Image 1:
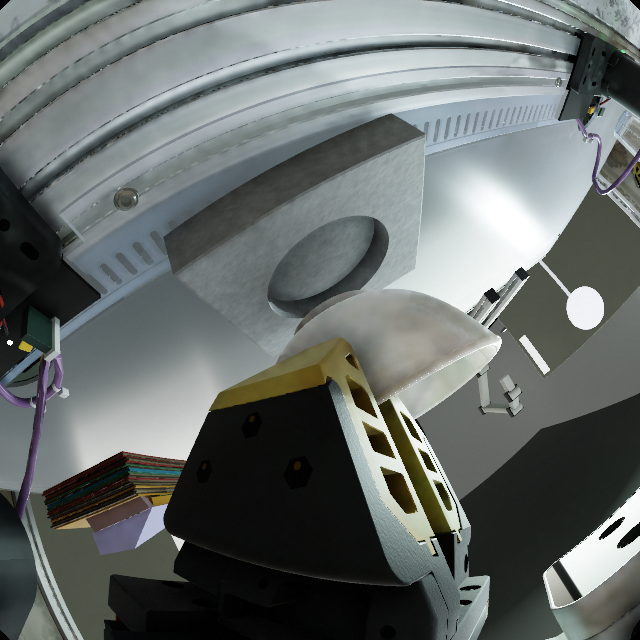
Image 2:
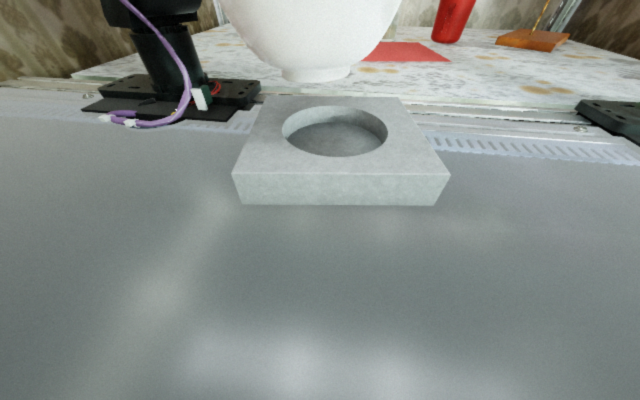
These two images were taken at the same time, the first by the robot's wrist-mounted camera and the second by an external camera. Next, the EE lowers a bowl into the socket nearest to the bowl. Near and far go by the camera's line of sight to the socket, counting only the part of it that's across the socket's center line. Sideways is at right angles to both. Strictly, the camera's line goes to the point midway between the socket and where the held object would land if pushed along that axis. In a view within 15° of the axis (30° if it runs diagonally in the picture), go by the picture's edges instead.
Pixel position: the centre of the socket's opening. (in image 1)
(332, 272)
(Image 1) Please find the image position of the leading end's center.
(337, 322)
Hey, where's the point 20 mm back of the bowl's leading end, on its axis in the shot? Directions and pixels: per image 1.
(355, 353)
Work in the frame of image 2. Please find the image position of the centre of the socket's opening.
(334, 127)
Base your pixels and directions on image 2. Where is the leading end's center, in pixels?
(315, 74)
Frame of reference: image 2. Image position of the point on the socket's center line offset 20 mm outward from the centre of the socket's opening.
(336, 102)
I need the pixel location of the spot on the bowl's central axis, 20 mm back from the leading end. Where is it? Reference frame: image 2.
(313, 40)
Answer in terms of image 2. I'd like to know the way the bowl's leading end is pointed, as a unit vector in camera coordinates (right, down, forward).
[0.04, 0.74, 0.67]
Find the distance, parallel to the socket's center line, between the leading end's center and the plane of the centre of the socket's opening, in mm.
35.5 mm
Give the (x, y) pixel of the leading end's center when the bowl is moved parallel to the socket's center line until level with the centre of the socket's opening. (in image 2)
(315, 120)
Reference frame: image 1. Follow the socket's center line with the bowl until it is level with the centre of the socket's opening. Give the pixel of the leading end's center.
(305, 275)
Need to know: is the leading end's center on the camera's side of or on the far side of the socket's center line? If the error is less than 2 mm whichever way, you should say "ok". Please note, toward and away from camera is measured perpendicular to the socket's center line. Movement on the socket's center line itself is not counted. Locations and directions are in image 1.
Camera's side
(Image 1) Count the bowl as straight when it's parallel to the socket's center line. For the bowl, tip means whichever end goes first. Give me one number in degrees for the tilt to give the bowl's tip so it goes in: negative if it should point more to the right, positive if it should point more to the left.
+3°
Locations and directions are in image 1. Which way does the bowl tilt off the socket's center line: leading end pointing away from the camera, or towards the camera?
Away
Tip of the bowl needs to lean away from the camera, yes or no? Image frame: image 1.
No
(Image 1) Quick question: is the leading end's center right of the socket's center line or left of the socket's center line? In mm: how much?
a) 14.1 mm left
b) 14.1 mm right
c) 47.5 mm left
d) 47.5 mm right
a
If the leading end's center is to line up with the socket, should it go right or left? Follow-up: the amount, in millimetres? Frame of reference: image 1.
14.1 mm right
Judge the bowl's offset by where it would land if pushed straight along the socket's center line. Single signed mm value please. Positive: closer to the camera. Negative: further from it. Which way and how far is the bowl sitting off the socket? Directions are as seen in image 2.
-11.6
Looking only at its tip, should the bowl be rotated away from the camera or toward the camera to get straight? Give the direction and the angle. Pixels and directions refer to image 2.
Away from the camera, 3°
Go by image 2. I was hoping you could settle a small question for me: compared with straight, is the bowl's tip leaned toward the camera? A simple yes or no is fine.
Yes
